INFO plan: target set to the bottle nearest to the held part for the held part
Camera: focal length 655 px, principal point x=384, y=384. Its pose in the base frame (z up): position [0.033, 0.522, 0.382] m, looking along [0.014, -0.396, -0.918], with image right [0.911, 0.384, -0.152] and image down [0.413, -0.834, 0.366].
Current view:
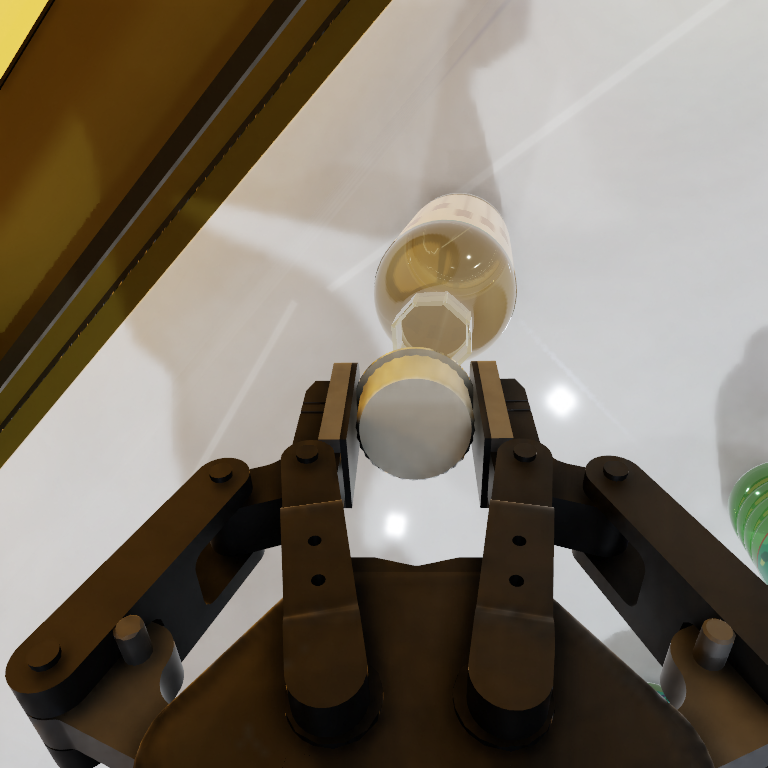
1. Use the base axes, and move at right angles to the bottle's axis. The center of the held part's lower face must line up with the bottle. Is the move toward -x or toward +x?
-x
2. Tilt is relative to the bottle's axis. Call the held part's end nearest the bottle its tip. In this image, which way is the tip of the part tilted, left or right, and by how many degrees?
Left, 6.6 degrees
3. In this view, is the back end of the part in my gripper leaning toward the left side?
No
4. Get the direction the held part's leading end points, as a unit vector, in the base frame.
[-0.11, -0.03, -0.99]
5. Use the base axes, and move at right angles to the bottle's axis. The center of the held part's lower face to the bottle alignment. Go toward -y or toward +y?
+y
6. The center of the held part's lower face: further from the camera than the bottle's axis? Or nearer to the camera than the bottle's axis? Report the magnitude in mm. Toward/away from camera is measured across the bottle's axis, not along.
Further, 8.4 mm
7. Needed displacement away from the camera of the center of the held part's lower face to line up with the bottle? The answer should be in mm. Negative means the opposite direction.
-8.4
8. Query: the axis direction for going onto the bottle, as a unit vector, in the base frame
[0.00, 0.00, -1.00]
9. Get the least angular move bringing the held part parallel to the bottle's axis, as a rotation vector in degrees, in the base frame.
[2, -6, 0]
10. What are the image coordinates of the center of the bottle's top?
x=431, y=339
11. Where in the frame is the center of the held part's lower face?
x=414, y=404
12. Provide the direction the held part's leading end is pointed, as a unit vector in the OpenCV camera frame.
[0.04, -0.38, 0.92]
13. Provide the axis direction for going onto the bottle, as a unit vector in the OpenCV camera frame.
[0.15, -0.37, 0.92]
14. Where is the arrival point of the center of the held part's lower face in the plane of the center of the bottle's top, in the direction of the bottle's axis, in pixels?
x=425, y=364
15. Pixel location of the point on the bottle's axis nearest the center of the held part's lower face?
x=420, y=376
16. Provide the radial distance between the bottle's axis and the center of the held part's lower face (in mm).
8.4 mm
